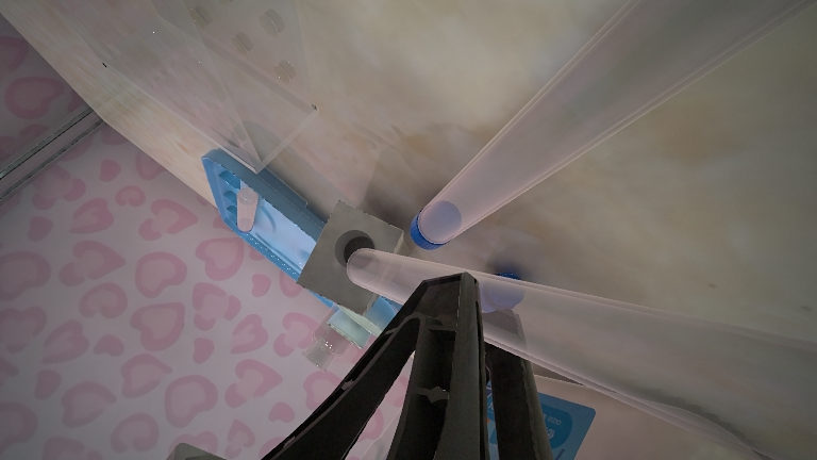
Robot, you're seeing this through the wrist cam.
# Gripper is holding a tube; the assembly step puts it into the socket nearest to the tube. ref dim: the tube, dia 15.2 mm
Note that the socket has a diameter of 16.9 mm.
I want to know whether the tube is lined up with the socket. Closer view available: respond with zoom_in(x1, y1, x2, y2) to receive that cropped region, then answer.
zoom_in(260, 160, 490, 390)
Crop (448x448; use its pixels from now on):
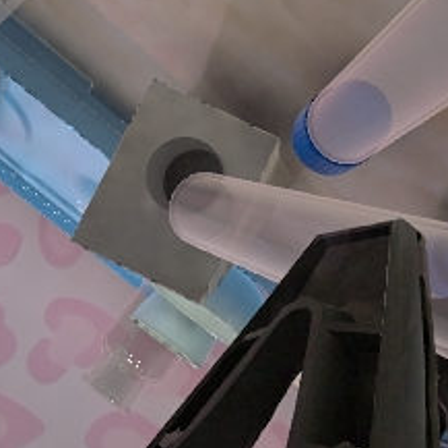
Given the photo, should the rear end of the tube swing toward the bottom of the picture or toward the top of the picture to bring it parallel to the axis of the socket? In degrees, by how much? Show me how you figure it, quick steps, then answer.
Leading end at (203, 209)
50 mm back along its center line: (329, 249)
If it were straight, that would be at (169, 198)
The difference has a component of 50.3 px toward the bottom of the picture
At about 7.07 px/mm, that's 50.3 / 7.07 = 7.1 mm
Its rear end leans asin(7.1 / 50) = 8° that way, so its leading end points toward the top of the picture
Answer: up, 8°
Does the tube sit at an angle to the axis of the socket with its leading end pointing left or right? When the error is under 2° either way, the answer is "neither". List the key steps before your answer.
Leading end at (203, 209)
50 mm back along its center line: (329, 249)
If it were straight, that would be at (169, 198)
The difference has a component of 158.8 px right
At about 6.99 px/mm, that's 158.8 / 6.99 = 22.7 mm
Its rear end leans asin(22.7 / 50) = 27° that way, so its leading end points left
Answer: left
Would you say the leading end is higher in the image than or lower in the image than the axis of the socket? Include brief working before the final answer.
Leading end at (203, 209), socket at (184, 175)
Gap along the axis ≈ 6.9 mm
Pushed straight in, it lands at (206, 210)
Its miss has a component of 34.6 px toward the bottom of the picture
Scale that way ≈ 4.64 px/mm
Offset = 34.6 / 4.64 = 7.5 mm
Answer: lower
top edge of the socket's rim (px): (185, 136)
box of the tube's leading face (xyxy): [168, 172, 237, 245]
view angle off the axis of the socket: 8°
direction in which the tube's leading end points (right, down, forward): [-0.47, -0.03, 0.88]
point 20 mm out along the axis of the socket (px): (171, 167)
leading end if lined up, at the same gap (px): (180, 173)
